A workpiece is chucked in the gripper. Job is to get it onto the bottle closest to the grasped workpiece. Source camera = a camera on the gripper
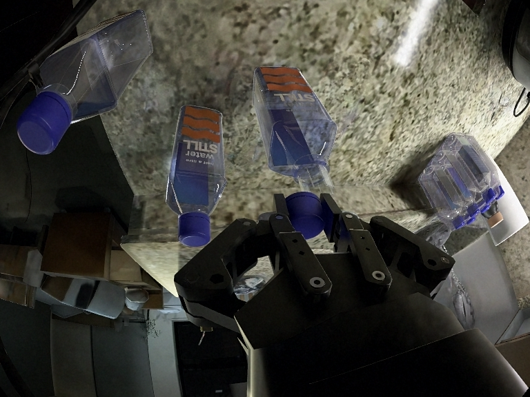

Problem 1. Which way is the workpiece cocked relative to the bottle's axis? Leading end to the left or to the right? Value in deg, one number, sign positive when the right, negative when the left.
4
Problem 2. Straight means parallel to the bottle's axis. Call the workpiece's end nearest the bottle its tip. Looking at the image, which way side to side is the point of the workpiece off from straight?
Right
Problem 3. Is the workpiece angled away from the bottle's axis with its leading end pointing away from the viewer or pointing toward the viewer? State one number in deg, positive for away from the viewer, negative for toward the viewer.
14
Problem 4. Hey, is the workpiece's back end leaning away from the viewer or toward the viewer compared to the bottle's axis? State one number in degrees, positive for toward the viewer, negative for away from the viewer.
14
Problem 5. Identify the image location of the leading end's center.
(300, 206)
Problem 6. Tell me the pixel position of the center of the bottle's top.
(319, 194)
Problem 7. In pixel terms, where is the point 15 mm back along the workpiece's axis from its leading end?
(303, 221)
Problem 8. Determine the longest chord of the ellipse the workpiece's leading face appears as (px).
40
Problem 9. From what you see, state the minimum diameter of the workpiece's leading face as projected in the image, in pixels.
27
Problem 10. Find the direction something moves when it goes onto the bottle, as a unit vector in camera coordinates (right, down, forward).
[-0.17, -0.82, 0.55]
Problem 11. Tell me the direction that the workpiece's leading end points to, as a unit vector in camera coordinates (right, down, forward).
[-0.02, -0.70, 0.72]
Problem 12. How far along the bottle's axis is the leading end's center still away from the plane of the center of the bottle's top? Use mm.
4.8 mm
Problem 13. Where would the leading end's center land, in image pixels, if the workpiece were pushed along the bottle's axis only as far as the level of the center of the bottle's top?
(299, 201)
